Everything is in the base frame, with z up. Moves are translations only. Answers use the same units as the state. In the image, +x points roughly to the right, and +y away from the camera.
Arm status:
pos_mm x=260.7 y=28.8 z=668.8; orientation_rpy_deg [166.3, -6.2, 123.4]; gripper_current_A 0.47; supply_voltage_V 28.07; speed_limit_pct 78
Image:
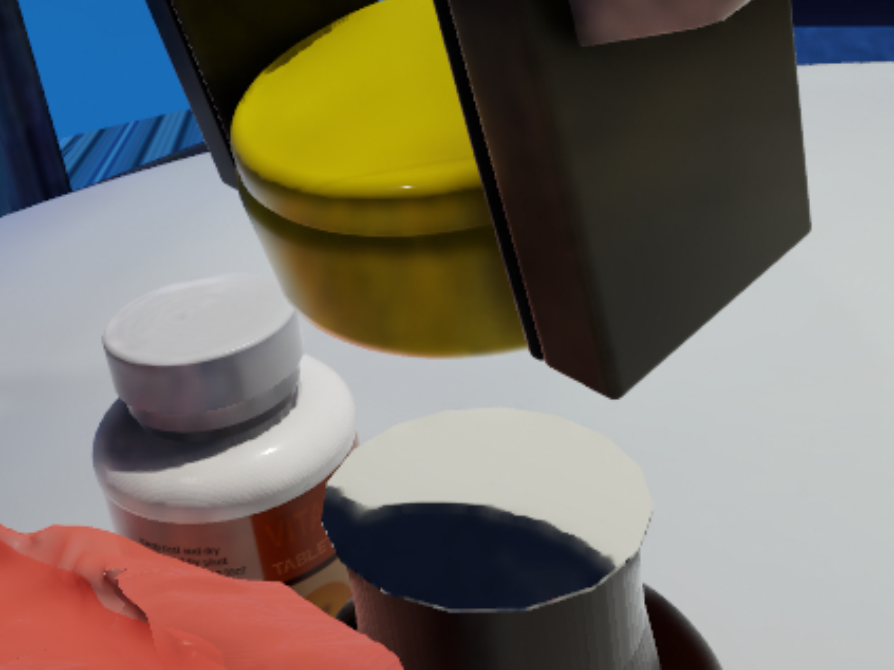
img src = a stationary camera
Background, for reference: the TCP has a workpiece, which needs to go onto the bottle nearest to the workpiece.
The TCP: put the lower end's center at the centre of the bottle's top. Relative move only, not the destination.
x=-3.2 y=11.7 z=-38.4

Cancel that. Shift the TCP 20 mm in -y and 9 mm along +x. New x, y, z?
x=269.7 y=8.8 z=668.8
